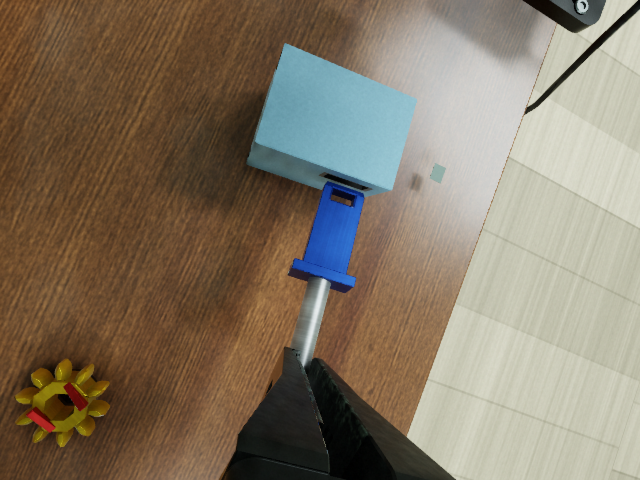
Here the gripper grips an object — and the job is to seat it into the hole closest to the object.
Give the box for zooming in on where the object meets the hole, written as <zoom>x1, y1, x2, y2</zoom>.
<zoom>250, 110, 460, 320</zoom>
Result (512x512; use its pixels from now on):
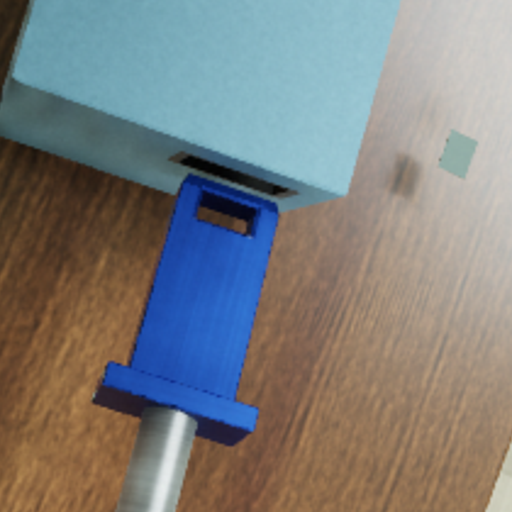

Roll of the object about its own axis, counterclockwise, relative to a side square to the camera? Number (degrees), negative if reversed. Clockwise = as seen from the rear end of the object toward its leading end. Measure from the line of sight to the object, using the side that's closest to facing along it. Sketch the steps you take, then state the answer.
Across its leading end, its midline runs from (183, 178) to (274, 209)
Square to the camera, that would run from (182, 182) to (276, 206)
So it's rolled about 8° clockwise
Answer: -8

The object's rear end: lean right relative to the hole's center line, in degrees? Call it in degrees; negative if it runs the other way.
+1

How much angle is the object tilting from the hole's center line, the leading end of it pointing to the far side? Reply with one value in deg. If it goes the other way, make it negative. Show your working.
If it were straight, the object would be seen about 79° from end-on
It's seen about 60° from end-on
Its rear end leans 79 - 60 = 19° to the near side, so its leading end points to the far side
Answer: +19

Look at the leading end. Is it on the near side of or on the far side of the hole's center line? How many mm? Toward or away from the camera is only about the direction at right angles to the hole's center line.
Hard to tell from this view: somewhere between 10.0 mm to the near side and 0.0 mm. I'd look again from closer, or from another side.
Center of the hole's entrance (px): (233, 176)
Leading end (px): (229, 194)
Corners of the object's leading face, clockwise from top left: (187, 170), (280, 201), (268, 217), (179, 186)
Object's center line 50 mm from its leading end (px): (166, 432)
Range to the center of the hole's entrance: 20.2 cm
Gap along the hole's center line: 5.2 mm
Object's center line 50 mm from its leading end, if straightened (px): (159, 439)
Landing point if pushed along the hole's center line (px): (236, 169)
